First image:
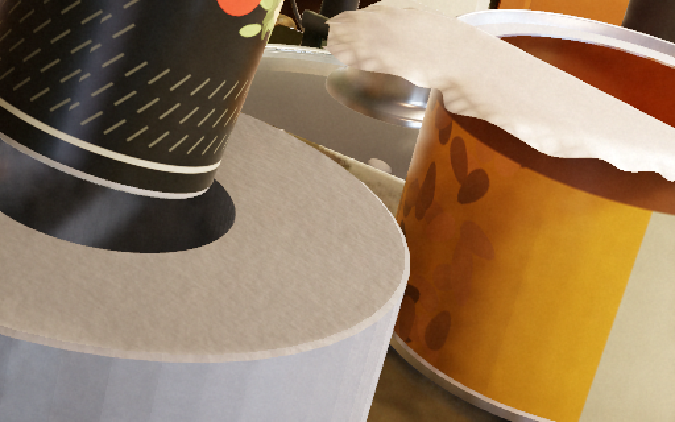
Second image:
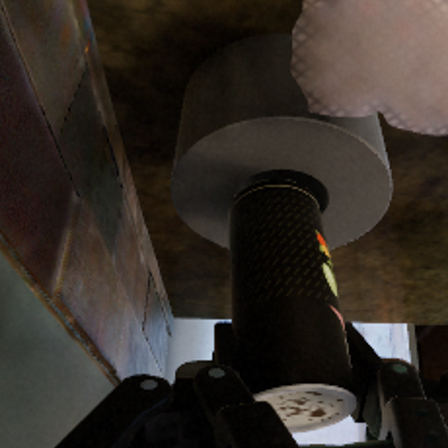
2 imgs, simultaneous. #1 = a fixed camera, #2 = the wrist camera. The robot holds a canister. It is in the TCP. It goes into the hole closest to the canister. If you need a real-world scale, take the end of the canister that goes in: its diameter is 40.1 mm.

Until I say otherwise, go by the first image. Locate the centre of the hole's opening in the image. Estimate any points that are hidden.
(104, 186)
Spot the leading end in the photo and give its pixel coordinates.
(89, 140)
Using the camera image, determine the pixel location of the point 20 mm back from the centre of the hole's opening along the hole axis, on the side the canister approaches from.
(128, 67)
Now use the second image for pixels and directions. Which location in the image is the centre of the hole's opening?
(281, 200)
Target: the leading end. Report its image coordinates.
(273, 212)
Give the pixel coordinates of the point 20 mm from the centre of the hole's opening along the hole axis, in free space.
(282, 238)
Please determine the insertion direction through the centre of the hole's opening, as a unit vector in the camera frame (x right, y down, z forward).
[0.06, -0.91, 0.41]
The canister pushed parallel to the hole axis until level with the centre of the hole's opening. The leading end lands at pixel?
(273, 200)
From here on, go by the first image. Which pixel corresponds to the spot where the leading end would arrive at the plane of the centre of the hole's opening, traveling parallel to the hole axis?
(82, 179)
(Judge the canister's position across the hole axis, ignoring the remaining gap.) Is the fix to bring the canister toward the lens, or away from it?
Toward the lens, 1.3 mm.
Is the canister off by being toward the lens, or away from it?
Away from the lens, 1.3 mm.
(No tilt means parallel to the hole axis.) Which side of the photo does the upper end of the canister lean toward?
The right.
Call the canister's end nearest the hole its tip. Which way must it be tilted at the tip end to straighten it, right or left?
right
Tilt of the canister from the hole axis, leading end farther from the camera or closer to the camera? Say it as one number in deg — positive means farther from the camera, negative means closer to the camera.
-7
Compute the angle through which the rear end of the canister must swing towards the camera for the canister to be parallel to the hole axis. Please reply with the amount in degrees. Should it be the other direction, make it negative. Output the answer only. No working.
7
